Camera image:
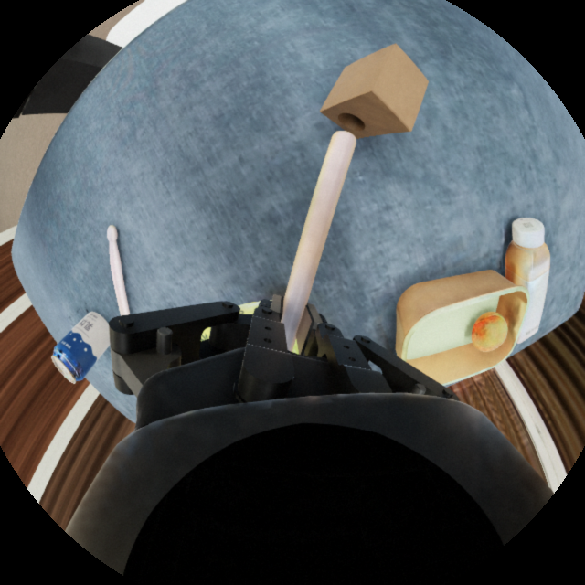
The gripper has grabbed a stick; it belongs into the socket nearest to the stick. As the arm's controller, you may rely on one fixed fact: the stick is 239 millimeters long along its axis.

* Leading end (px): [346, 134]
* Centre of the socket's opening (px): [351, 122]
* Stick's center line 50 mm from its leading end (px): [324, 207]
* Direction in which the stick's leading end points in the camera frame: [0.28, -0.91, -0.30]
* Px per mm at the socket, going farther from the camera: 0.8
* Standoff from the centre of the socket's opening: 8.2 mm
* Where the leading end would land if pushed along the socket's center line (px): [350, 124]
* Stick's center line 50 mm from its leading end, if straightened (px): [313, 202]

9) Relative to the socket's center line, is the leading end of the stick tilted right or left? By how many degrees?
Left, 8°

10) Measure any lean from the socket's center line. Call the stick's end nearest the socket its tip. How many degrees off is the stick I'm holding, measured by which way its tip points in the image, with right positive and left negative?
-8°

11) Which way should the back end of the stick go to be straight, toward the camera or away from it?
Toward the camera, by 4°.

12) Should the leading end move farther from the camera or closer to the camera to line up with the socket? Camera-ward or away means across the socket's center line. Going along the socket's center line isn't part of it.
Closer

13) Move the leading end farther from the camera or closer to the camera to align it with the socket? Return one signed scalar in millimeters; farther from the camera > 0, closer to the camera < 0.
-3.4
